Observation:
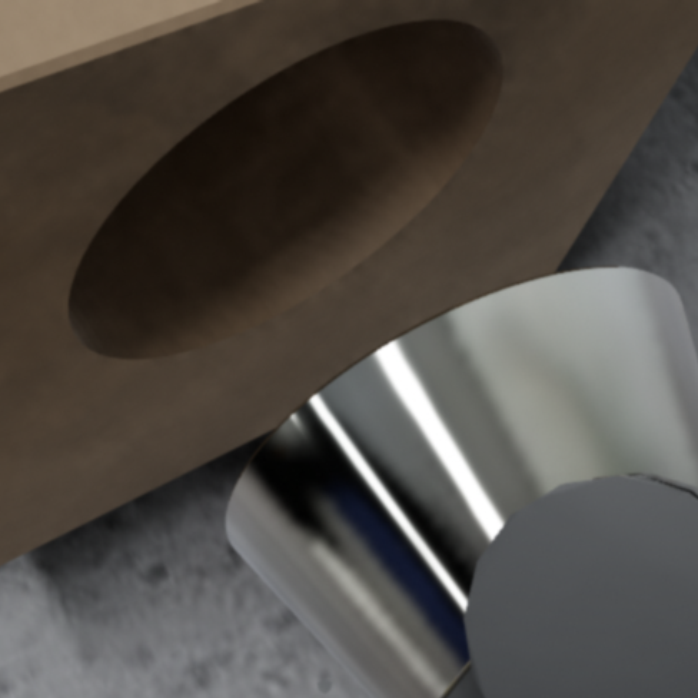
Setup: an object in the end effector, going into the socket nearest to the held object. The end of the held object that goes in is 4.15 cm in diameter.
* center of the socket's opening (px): (294, 202)
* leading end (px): (459, 428)
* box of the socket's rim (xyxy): [68, 20, 502, 359]
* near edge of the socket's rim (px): (225, 105)
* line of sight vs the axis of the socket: 67°
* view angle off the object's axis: 68°
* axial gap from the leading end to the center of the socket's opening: 24.5 mm
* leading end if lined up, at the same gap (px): (454, 430)
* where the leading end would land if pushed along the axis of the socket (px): (299, 201)
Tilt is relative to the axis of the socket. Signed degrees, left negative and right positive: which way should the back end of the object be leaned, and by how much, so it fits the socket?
+6°
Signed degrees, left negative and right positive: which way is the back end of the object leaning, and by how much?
-6°
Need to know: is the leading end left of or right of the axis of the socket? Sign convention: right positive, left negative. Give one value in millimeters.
0.4
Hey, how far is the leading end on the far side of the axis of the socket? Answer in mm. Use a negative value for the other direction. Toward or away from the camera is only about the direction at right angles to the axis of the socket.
0.3
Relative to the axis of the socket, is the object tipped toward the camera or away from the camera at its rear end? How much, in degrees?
9° toward
